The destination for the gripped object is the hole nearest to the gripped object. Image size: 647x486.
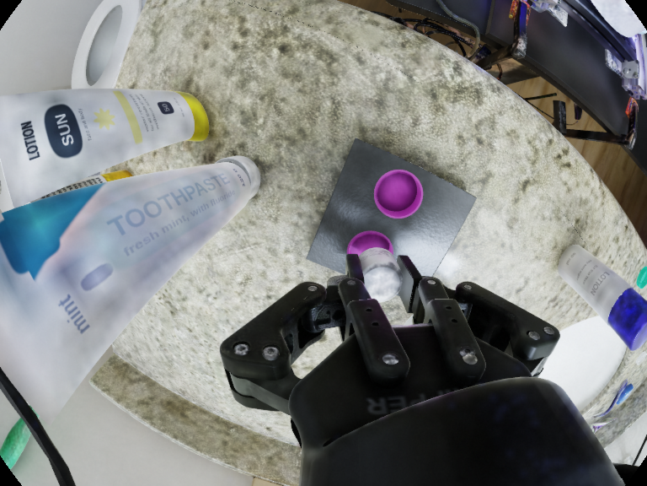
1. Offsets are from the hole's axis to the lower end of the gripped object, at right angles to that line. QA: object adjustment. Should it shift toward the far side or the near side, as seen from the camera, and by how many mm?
Near side, 3 mm
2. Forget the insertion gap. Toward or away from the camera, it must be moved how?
Toward the camera
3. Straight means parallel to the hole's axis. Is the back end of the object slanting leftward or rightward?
It slants rightward.
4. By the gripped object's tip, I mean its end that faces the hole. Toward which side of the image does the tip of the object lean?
Left
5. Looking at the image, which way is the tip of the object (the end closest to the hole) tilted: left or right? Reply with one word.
left
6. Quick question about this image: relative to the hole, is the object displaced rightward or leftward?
It's displaced rightward.
